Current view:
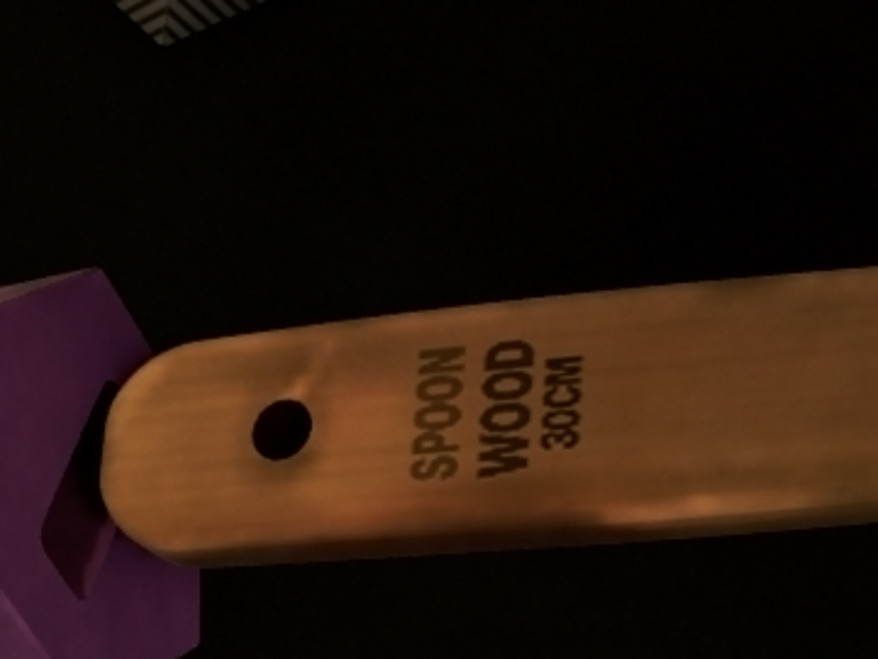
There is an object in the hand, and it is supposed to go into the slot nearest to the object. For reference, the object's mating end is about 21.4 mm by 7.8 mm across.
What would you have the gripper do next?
Tilt the object's rear end 3° up in the image and 2° closer to the camera, pivoting on its leading end. Roll it 25° clockwise, as seen from its rear end. Shift the object 2.0 mm down in the image and 2.1 mm closer to the camera. Then slide it straight in.
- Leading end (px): (115, 463)
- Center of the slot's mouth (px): (96, 487)
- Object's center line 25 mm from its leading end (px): (349, 439)
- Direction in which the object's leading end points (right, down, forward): [-0.89, 0.05, 0.45]
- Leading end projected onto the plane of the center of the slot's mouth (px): (104, 464)
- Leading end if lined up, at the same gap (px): (107, 485)
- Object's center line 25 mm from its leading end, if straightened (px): (342, 423)
